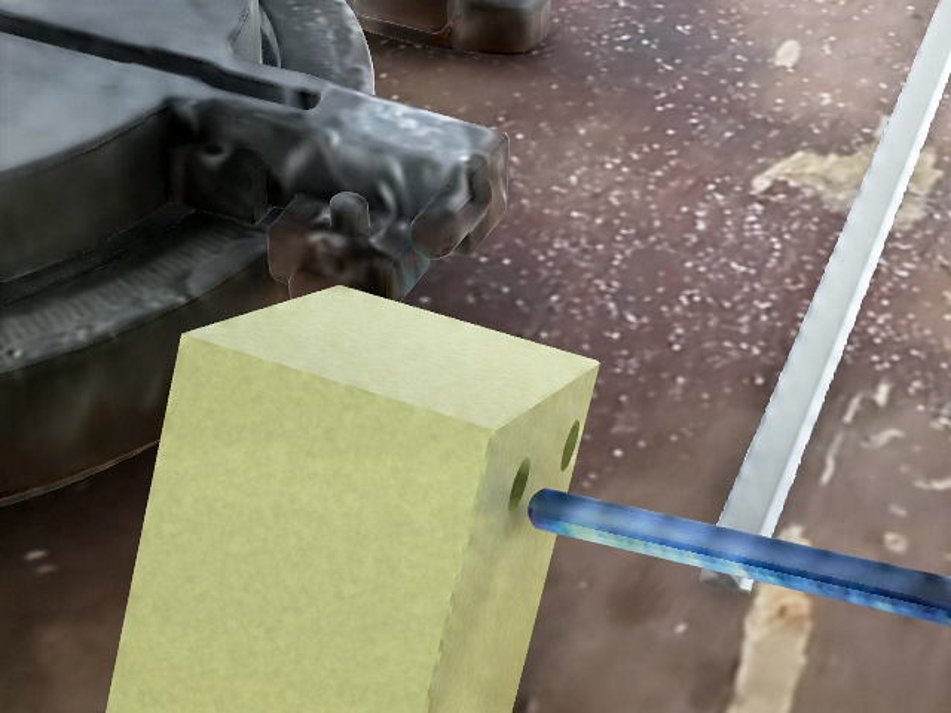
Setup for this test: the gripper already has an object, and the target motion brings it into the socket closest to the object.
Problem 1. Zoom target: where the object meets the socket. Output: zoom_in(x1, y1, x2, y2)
zoom_in(450, 350, 680, 580)
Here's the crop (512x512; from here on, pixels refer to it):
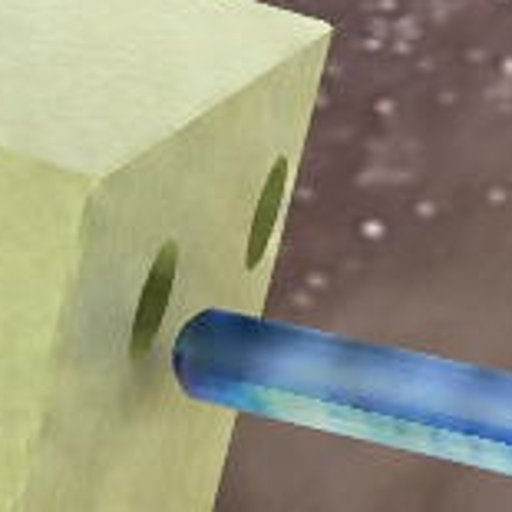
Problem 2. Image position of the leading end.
(190, 350)
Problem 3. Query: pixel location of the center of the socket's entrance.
(153, 301)
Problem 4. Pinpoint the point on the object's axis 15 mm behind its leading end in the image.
(341, 385)
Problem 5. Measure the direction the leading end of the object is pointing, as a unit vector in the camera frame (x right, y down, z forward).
[-0.82, -0.15, 0.56]
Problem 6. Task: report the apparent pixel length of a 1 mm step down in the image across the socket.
12.0
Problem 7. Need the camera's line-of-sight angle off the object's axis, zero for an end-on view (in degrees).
59
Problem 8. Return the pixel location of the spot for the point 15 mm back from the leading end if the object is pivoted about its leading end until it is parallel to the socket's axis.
(357, 404)
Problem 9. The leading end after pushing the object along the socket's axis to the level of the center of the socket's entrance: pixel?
(155, 339)
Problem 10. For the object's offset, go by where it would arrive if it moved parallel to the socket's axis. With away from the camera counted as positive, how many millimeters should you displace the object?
-5.4 mm
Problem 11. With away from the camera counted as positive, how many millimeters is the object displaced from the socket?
5.4 mm
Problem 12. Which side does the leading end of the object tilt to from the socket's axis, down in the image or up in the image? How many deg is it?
4° down
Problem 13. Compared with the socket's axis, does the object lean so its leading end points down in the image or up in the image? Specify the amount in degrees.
4° down
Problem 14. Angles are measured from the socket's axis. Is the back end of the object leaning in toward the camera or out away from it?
toward
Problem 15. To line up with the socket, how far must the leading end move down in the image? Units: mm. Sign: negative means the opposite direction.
-3.0
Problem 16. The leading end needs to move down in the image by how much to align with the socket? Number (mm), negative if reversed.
-3.0
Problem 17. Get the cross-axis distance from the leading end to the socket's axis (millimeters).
6.2
